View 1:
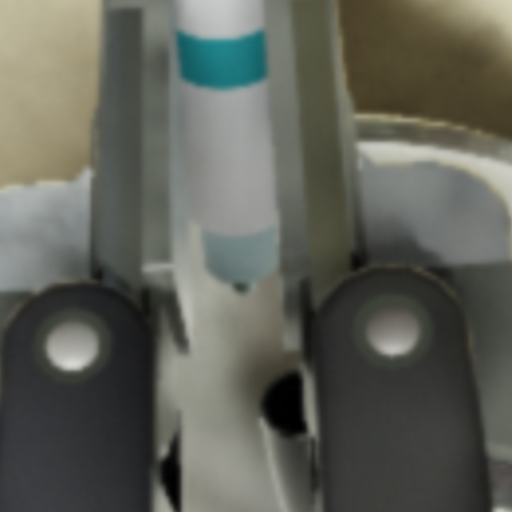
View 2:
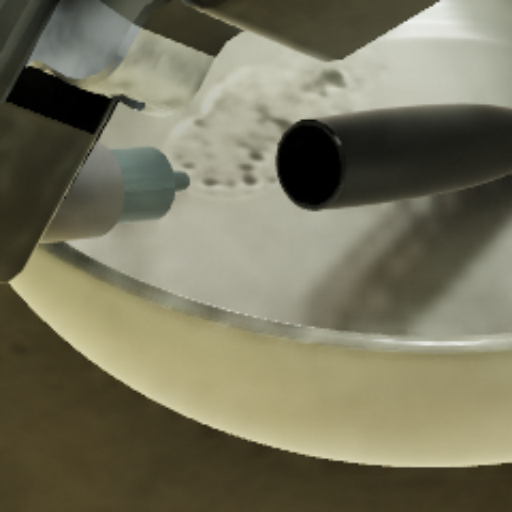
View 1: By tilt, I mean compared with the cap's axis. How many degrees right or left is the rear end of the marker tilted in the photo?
5° right.
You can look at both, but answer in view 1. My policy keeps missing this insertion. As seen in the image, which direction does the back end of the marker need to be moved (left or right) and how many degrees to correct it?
Left, 5 degrees
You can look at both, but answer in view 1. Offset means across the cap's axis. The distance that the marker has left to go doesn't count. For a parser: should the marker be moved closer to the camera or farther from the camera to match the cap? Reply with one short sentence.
It should be moved farther from the camera.
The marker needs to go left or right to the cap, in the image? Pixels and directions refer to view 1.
Right
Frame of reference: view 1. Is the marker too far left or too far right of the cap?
left
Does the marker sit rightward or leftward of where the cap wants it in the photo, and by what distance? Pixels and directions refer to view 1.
Leftward, 4.7 mm
